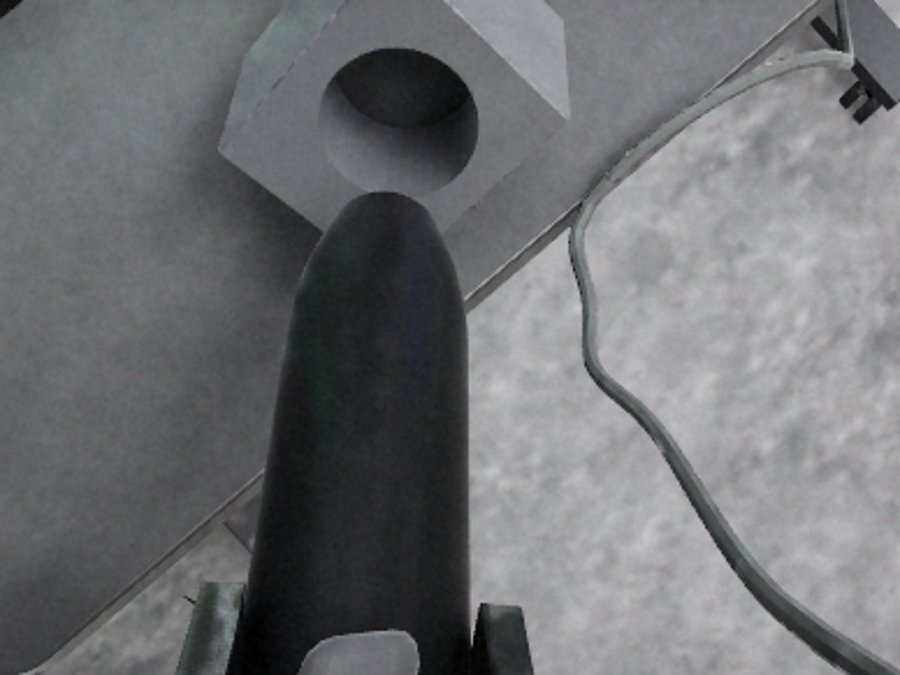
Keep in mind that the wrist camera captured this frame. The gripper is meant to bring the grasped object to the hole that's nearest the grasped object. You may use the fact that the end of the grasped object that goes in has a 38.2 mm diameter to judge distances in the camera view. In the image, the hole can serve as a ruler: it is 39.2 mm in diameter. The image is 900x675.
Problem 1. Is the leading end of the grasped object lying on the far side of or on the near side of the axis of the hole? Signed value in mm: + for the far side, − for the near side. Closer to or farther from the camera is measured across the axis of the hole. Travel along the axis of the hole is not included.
11
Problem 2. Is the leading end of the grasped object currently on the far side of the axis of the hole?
Yes
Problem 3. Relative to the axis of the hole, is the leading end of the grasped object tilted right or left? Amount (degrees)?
1.0° left
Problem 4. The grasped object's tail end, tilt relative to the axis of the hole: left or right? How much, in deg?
1.0° right
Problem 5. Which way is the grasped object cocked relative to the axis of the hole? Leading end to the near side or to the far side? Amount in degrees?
0.1° to the far side
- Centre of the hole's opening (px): (398, 127)
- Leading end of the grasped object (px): (385, 234)
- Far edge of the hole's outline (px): (390, 197)
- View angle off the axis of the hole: 30.9°
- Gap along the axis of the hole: 28 mm
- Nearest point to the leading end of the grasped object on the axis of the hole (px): (390, 195)
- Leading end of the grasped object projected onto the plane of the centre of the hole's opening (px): (393, 166)
